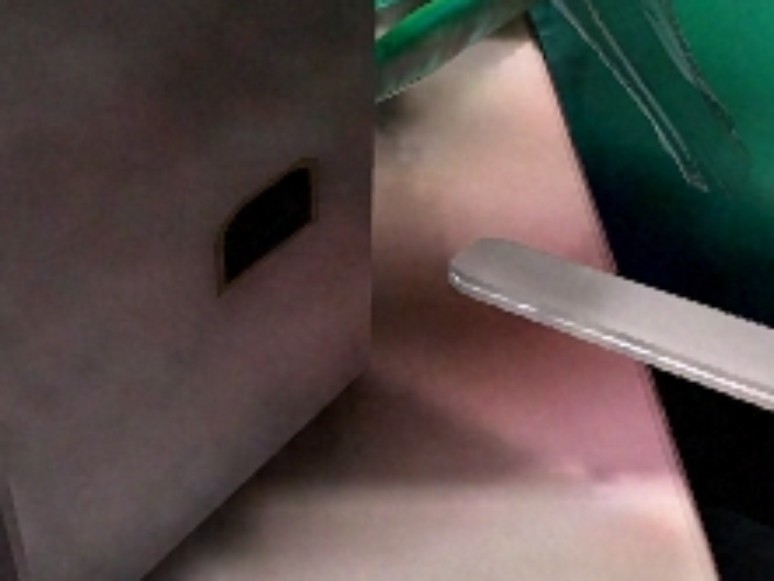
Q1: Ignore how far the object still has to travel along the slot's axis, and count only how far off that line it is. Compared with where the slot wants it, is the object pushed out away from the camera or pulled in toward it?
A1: Pushed out
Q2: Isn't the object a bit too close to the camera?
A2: No
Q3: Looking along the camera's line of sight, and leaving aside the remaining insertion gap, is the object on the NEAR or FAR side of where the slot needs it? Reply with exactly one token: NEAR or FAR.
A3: FAR
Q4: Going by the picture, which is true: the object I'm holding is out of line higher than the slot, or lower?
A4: higher
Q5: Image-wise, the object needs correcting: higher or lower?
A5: Lower
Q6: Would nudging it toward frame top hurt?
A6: Yes
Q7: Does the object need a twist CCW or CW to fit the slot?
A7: It needs a 6° twist CCW.
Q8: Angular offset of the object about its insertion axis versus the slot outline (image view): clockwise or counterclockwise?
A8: clockwise
